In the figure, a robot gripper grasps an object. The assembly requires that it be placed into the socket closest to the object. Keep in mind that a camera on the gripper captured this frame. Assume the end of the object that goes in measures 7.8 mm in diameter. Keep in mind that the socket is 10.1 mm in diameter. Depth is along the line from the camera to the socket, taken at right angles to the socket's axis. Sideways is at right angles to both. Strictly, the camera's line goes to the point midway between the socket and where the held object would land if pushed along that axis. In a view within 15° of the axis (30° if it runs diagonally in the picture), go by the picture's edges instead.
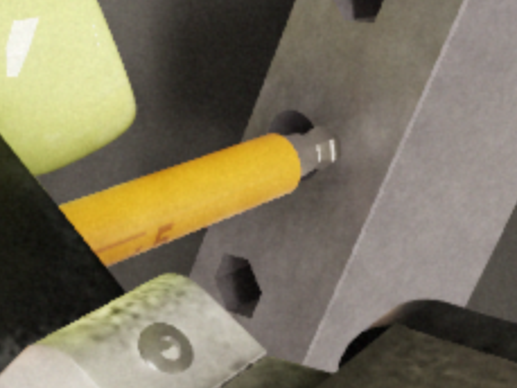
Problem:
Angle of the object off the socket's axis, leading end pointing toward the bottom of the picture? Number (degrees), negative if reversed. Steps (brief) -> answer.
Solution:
Leading end at (330, 143)
30 mm back along its center line: (175, 202)
If it were straight, that would be at (169, 189)
The difference has a component of 13.7 px toward the bottom of the picture
At about 8.76 px/mm, that's 13.7 / 8.76 = 1.6 mm
Its rear end leans asin(1.6 / 30) = 3° that way, so its leading end points toward the top of the picture
So: -3

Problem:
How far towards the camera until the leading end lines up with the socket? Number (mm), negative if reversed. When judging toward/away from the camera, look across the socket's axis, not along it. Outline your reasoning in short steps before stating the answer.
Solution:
Leading end at (330, 143), socket at (294, 145)
Gap along the axis ≈ 0.5 mm
Pushed straight in, it lands at (332, 142)
Its miss has a component of 37.7 px nearer to the camera
Scale that way ≈ 5.26 px/mm
Offset = 37.7 / 5.26 = 7.2 mm
So: -7.2

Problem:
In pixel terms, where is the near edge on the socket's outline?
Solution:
(319, 138)

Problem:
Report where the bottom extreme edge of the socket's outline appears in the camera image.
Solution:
(304, 181)

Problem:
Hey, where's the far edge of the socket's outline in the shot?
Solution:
(270, 152)

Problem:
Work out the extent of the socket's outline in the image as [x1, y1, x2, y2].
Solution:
[268, 110, 321, 181]
